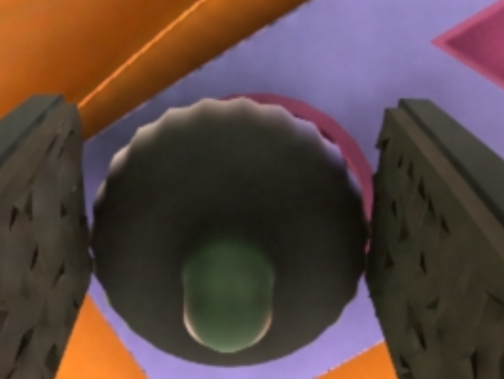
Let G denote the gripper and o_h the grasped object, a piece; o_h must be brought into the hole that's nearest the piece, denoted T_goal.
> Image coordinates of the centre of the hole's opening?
x=255, y=219
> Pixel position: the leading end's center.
x=229, y=224
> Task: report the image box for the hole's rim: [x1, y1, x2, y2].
[144, 107, 366, 323]
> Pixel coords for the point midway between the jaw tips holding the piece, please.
x=229, y=197
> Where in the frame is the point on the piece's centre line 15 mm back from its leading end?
x=228, y=281
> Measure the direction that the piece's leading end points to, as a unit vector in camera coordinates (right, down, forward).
[0.02, -0.39, 0.92]
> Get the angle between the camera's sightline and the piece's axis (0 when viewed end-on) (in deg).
26
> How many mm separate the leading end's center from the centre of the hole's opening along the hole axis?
Unclear from nearly end-on: about 17 to 29 mm. A side view would settle it.
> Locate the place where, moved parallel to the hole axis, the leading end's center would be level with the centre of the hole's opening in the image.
x=234, y=191
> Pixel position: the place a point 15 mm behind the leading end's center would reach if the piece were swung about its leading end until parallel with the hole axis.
x=225, y=257
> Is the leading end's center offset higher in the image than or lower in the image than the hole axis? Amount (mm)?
4.9 mm higher
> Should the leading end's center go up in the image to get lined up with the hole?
No
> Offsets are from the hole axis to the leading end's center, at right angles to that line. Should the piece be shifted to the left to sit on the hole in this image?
No
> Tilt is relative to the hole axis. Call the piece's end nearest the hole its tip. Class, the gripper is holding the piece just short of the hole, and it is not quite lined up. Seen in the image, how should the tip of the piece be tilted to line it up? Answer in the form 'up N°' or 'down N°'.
down 11°
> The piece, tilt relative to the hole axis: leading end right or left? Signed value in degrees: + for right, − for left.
-1
